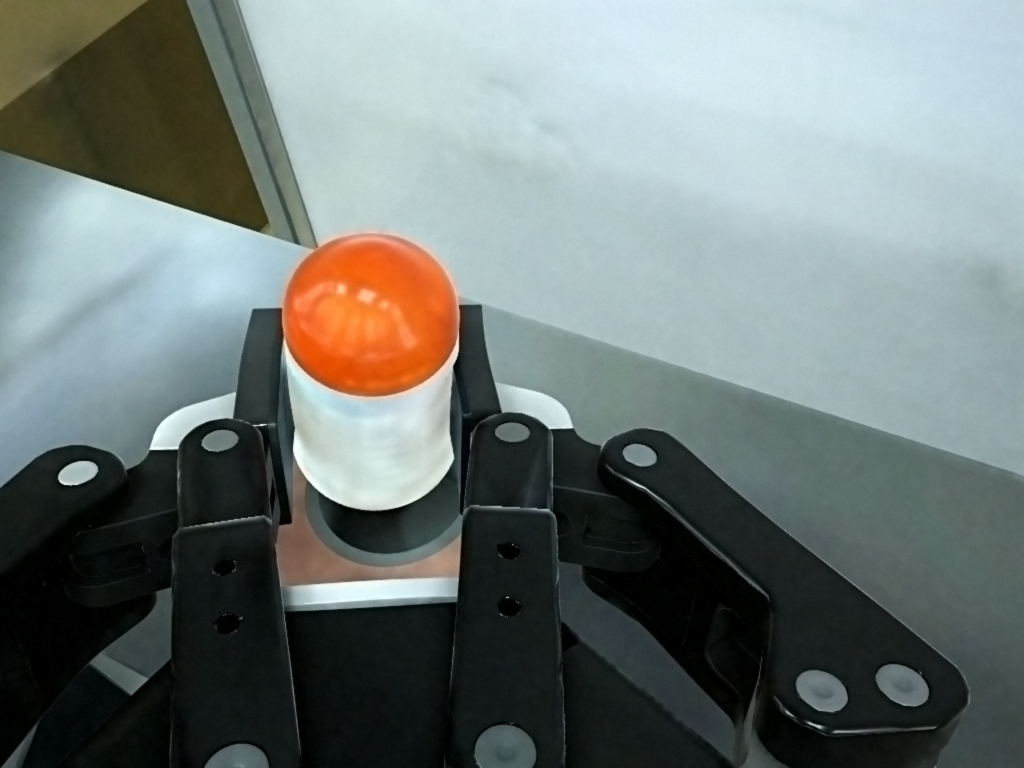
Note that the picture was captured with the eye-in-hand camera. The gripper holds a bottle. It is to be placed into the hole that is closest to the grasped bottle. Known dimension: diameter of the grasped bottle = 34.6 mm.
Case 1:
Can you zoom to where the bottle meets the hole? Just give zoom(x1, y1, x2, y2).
zoom(50, 130, 560, 640)
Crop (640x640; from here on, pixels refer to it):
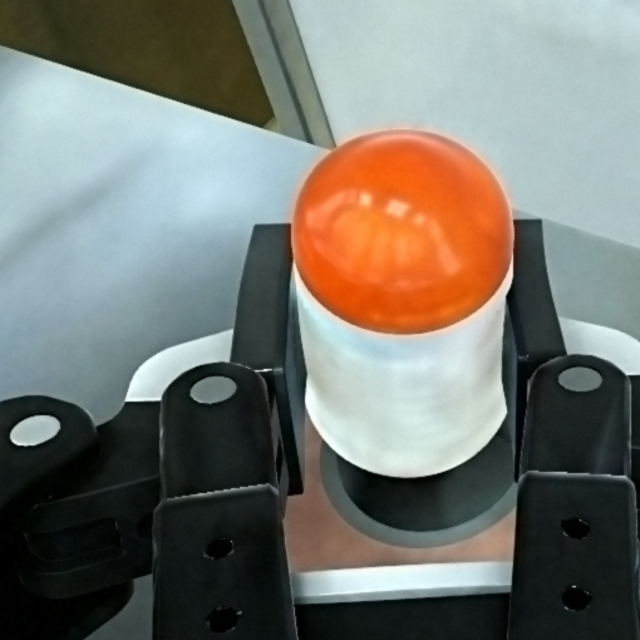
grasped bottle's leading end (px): (409, 384)
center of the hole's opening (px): (431, 445)
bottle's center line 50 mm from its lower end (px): (403, 221)
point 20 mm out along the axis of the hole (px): (413, 385)
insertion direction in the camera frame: [0.05, 0.60, 0.80]
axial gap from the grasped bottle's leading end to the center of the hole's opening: 23.2 mm
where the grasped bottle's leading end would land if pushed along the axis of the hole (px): (431, 454)
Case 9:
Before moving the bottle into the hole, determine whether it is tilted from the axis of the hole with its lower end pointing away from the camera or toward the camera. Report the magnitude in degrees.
away, 11°
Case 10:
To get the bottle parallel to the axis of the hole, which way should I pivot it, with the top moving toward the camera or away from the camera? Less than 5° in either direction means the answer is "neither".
away
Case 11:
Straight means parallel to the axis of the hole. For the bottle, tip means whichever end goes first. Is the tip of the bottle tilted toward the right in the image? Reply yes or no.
no
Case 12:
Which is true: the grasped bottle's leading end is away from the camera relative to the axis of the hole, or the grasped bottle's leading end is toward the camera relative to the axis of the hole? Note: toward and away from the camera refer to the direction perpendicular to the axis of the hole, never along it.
toward
